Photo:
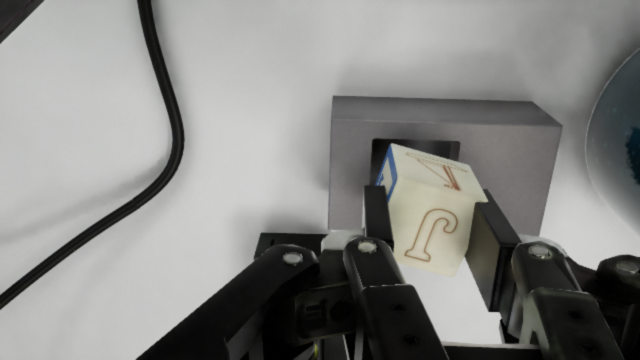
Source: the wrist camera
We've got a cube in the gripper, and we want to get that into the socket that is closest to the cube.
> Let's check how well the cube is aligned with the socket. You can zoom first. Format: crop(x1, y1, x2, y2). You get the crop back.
crop(350, 100, 500, 250)
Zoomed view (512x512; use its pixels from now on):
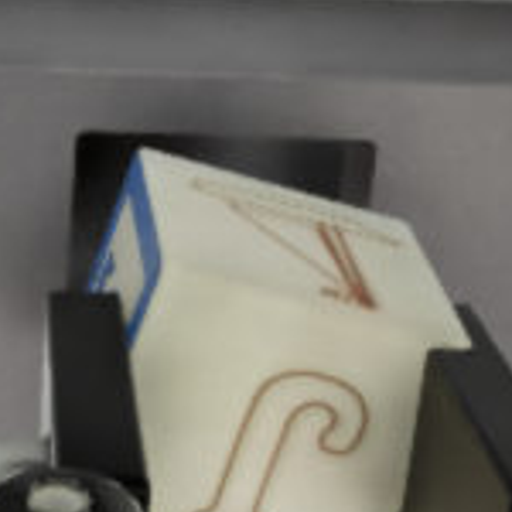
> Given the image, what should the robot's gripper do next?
Twist the cube 15 degrees counterclockwise, as seen from its back end. Then push it straight in.
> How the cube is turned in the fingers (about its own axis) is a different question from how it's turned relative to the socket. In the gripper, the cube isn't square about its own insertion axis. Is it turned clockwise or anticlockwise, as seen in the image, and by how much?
clockwise, 15°
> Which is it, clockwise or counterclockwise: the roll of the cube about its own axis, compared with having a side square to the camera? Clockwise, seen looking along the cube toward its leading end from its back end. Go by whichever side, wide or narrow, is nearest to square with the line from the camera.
clockwise
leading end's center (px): (224, 304)
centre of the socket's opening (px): (213, 271)
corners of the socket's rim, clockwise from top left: (76, 130), (378, 140), (342, 404), (59, 393)
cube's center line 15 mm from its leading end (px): (242, 369)
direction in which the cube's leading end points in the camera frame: [0.05, -0.42, 0.91]
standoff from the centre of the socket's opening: 0.8 cm
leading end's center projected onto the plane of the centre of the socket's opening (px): (215, 273)
